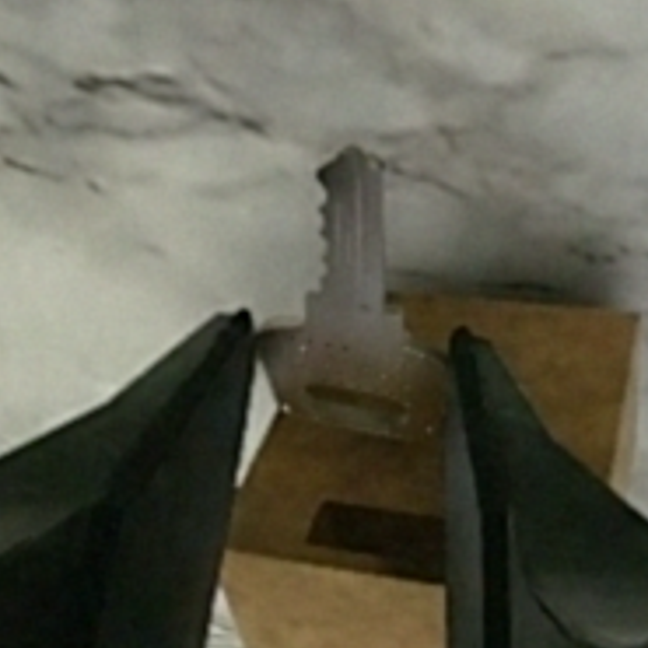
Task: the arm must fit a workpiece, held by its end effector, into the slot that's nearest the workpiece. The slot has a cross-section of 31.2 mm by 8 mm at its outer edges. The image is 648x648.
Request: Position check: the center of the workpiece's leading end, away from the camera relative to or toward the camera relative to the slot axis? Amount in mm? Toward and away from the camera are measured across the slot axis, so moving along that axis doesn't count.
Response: 16.1 mm away
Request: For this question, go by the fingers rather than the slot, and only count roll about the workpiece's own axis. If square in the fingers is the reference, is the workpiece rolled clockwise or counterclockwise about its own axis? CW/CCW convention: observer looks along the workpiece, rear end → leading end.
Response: Clockwise
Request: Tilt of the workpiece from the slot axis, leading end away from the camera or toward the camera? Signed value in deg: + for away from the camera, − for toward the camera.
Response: 11.9
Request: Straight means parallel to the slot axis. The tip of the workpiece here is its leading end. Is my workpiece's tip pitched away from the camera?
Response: Yes.
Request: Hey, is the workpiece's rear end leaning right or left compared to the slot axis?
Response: Right
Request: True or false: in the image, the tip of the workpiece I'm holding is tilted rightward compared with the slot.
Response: False
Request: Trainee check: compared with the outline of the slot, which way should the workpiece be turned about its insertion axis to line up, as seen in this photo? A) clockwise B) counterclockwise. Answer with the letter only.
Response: A
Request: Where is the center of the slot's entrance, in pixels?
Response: (424, 538)
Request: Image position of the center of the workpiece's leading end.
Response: (355, 424)
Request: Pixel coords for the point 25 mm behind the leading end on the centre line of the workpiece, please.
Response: (352, 310)
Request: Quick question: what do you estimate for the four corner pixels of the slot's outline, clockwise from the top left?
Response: (321, 499), (546, 530), (535, 578), (302, 543)
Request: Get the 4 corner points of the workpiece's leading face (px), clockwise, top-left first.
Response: (284, 403), (432, 433), (428, 445), (280, 415)
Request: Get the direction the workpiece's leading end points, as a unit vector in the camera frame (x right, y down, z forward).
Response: [-0.03, 0.71, 0.70]
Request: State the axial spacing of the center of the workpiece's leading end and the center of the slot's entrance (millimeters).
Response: 7.1
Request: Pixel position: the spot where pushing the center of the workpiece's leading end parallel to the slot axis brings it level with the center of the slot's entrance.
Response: (362, 459)
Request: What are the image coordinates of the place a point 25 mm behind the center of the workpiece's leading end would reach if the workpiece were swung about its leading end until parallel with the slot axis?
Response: (328, 283)
